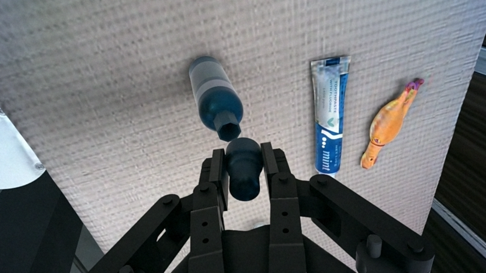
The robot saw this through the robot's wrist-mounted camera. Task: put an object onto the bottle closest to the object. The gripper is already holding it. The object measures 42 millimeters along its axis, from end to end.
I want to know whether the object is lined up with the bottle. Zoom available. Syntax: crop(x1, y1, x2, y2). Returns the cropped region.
crop(150, 90, 280, 220)
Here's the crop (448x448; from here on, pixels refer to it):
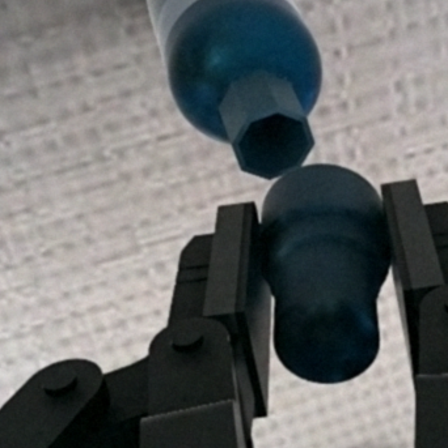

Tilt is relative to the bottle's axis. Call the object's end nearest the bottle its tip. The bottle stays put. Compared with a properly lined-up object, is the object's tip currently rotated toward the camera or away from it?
The tip is rotated 9° away from the camera.

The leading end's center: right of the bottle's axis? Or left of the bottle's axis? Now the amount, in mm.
Right, 4 mm

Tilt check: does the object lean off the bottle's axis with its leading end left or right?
Right

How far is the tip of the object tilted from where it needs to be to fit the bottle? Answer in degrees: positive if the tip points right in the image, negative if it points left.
+10°

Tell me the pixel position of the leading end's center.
(323, 215)

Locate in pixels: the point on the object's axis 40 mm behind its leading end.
(333, 340)

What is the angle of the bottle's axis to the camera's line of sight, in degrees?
33 deg

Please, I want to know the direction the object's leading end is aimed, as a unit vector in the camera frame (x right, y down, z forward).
[-0.04, -0.46, 0.89]

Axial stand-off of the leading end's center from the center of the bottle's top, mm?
29 mm

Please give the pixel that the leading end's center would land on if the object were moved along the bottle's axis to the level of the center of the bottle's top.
(291, 140)
